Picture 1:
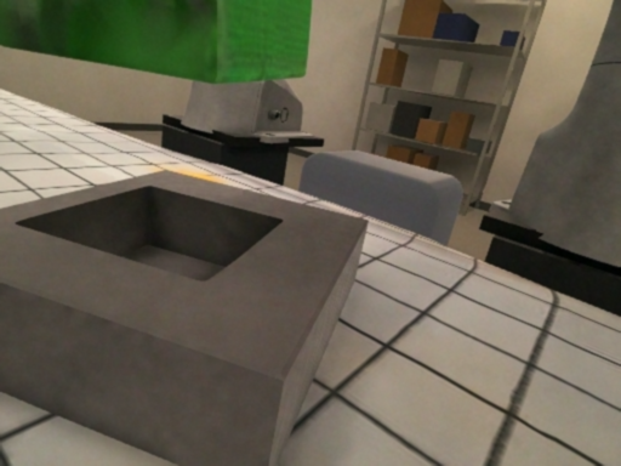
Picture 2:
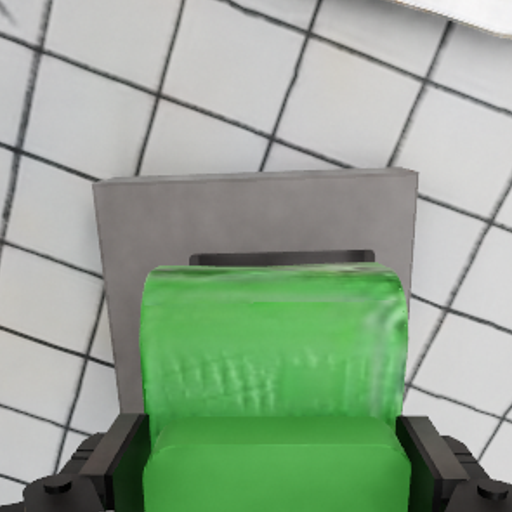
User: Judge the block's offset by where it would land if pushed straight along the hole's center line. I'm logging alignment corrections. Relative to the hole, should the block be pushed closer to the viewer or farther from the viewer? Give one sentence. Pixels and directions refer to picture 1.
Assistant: It should be pushed farther from the viewer.
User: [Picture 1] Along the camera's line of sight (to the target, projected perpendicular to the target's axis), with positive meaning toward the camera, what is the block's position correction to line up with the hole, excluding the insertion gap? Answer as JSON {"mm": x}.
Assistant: {"mm": -9.3}
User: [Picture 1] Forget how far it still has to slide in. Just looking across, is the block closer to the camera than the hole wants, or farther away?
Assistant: closer
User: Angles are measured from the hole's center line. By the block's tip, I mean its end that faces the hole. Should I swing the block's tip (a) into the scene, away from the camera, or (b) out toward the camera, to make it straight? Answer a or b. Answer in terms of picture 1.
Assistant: b
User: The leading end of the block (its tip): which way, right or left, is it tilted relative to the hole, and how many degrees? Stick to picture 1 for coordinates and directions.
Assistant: Right, 4°
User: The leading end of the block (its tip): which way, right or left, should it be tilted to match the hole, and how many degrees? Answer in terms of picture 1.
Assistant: Left, 4°
